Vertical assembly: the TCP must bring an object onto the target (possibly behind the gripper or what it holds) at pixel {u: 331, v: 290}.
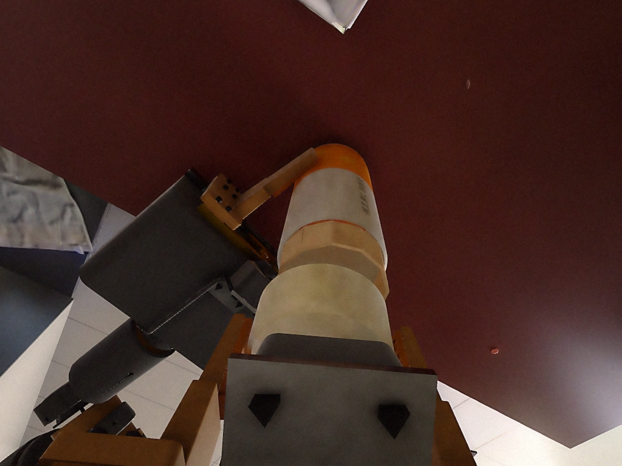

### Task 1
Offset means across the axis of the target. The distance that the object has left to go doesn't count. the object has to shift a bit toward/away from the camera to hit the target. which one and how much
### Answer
toward, 4.6 mm
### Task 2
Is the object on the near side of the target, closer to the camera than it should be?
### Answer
No
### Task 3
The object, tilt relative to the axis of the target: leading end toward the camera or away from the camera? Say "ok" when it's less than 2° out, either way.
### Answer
ok
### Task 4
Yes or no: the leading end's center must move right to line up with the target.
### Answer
yes
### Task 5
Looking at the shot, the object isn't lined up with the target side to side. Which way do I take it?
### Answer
Right
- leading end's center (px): x=321, y=315
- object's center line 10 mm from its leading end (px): x=320, y=334
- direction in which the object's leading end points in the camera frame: [0.06, -0.50, 0.86]
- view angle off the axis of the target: 40°
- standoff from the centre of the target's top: 10.1 mm
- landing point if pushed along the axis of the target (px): x=322, y=298
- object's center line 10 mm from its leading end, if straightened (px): x=321, y=334
